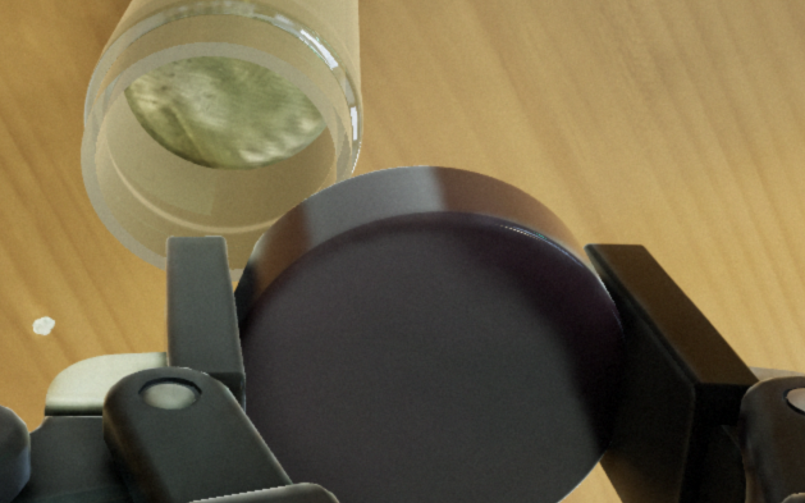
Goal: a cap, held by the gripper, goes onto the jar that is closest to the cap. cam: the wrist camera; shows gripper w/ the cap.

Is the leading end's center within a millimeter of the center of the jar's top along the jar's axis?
No
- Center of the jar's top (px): [214, 167]
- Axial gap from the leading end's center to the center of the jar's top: 35.9 mm
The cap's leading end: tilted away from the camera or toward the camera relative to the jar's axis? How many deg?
3.3 degrees away
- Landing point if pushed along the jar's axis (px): [397, 187]
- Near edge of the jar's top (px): [216, 40]
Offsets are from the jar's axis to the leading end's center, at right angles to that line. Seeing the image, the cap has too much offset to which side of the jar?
The right
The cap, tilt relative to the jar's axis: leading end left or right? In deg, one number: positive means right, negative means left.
-6.7
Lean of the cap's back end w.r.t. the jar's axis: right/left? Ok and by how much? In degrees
6.7 degrees right
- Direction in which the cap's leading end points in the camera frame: [0.02, -0.41, 0.91]
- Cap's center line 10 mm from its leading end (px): [423, 384]
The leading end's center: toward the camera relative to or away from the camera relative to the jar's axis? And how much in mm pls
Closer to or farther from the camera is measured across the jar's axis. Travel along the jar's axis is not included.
1.8 mm away
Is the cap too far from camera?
Yes
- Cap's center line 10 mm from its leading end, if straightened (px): [412, 388]
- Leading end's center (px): [408, 335]
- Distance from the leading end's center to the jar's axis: 25.6 mm
